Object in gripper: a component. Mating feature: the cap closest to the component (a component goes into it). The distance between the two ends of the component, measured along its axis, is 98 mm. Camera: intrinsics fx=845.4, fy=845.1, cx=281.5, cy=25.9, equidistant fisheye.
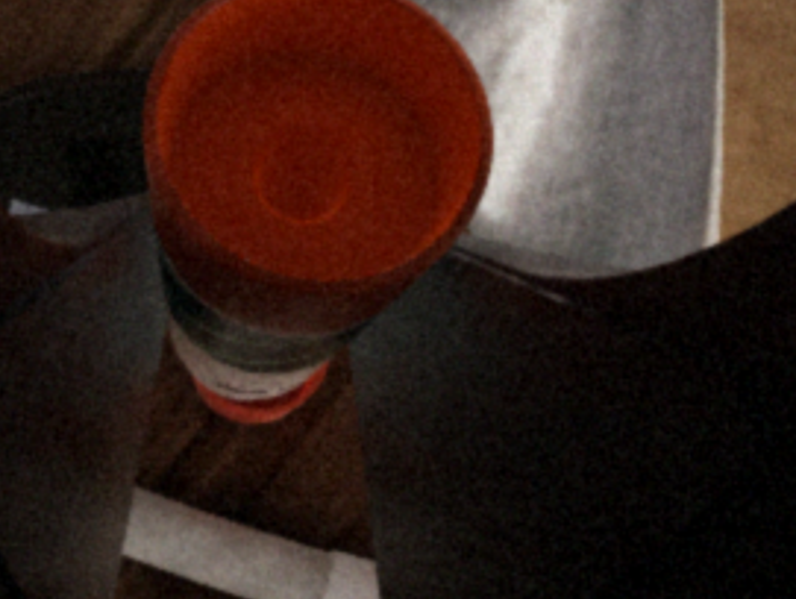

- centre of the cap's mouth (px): x=259, y=345
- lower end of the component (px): x=245, y=336
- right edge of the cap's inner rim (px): x=324, y=346
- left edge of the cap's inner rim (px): x=192, y=343
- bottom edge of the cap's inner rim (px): x=258, y=409
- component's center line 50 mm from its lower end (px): x=268, y=272
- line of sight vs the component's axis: 10°
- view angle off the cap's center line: 10°
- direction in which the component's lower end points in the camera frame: [-0.10, 0.50, 0.86]

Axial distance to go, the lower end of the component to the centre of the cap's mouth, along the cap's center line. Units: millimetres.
Hard to tell from nearly end-on: probably 1 to 18 mm. A side view would settle it.
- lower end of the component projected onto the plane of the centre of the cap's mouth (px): x=244, y=339
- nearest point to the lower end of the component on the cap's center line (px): x=260, y=342

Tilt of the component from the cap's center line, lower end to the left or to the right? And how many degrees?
left, 1°

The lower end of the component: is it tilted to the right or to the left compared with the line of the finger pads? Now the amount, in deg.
0°
